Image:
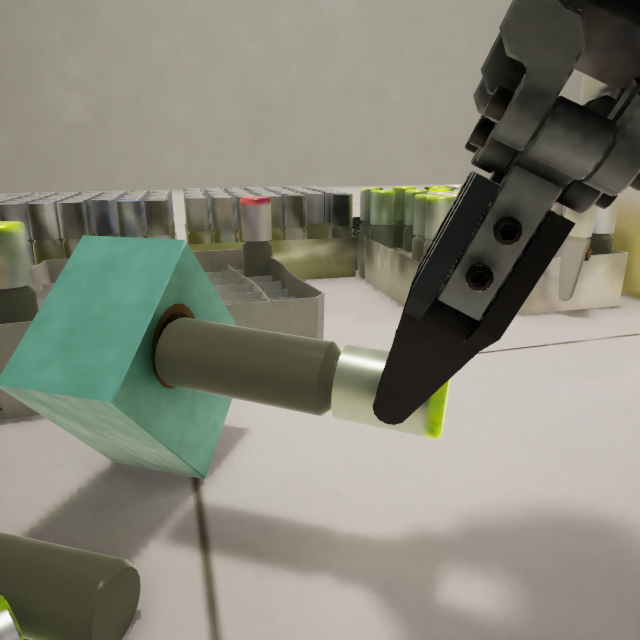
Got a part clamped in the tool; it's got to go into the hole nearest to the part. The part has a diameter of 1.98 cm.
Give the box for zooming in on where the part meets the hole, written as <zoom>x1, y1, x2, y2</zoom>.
<zoom>60, 170, 390, 500</zoom>
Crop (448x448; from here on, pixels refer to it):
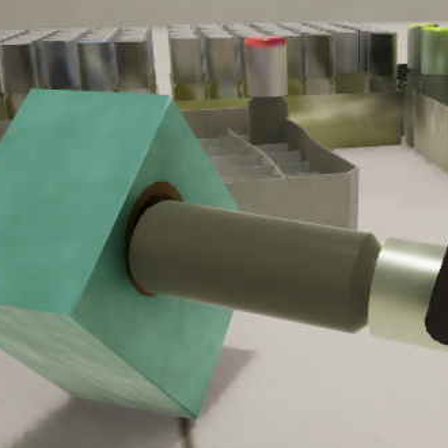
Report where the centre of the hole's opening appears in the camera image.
(158, 238)
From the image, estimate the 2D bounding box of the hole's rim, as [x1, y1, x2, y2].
[131, 192, 182, 285]
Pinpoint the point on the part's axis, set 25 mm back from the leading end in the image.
(261, 264)
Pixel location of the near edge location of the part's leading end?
(127, 242)
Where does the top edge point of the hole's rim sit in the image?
(164, 192)
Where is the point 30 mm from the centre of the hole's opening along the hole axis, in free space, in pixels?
(284, 252)
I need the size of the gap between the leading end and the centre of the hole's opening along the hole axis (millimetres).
2.2 mm
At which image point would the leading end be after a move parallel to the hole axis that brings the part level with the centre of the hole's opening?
(144, 244)
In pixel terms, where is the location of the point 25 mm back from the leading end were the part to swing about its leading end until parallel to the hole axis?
(261, 257)
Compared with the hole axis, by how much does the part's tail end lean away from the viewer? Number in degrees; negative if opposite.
1
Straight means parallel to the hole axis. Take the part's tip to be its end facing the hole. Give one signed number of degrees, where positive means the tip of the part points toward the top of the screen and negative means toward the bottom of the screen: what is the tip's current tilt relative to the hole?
3
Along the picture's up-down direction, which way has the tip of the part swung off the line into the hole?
Upward
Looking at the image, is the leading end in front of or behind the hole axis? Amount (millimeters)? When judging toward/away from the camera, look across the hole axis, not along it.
in front, 5.2 mm
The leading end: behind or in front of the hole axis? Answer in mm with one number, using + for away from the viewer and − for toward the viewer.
-5.2
